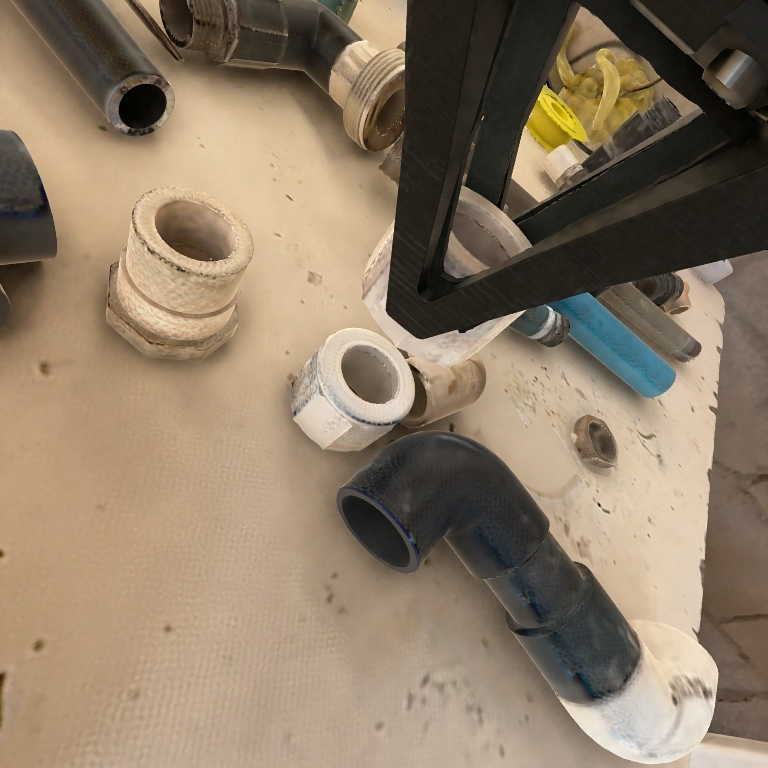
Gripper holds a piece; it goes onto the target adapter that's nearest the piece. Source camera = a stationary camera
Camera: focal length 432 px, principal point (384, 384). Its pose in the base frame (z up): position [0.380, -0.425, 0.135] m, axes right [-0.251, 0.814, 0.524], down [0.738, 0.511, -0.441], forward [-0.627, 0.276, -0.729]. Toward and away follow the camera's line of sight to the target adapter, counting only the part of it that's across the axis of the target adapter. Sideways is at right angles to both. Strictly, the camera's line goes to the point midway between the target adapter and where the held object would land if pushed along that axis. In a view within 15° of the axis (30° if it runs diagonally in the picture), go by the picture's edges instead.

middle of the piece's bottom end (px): (422, 308)
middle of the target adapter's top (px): (370, 373)
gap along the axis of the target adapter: 35.7 mm
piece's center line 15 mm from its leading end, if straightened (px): (457, 274)
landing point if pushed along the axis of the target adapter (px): (359, 368)
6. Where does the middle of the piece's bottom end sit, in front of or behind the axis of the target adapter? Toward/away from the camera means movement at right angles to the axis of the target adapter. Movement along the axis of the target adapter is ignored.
in front
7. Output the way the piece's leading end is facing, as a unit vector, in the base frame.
[0.05, 0.05, -1.00]
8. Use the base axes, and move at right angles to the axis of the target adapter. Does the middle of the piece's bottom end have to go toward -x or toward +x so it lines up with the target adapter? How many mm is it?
0.8 mm -x
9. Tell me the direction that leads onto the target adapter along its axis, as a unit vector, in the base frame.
[0.00, 0.00, -1.00]
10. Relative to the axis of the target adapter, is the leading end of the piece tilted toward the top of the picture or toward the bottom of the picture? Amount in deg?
4° down
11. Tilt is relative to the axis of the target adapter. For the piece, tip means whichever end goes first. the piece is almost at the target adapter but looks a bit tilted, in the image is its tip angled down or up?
its tip is angled down.
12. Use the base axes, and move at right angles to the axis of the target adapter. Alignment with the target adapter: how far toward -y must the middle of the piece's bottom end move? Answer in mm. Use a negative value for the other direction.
-4.3
